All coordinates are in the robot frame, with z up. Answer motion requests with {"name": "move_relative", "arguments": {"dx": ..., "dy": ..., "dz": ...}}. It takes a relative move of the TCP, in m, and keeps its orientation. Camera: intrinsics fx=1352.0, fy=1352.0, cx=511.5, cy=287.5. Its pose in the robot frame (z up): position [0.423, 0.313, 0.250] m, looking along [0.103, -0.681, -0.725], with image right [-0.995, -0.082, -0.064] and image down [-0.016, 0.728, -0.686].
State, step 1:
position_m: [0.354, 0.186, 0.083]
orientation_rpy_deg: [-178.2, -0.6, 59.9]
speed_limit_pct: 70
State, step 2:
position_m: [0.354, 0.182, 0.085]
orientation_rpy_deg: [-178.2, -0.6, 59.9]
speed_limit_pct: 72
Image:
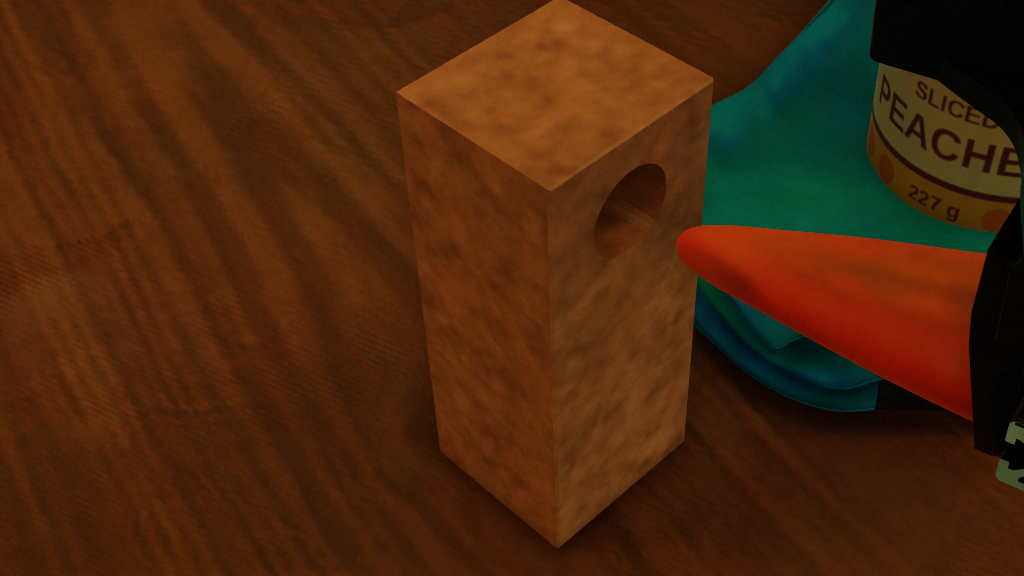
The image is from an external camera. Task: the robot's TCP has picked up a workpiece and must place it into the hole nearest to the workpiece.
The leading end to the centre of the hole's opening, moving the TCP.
{"name": "move_relative", "arguments": {"dx": 0.008, "dy": -0.005, "dz": 0.002}}
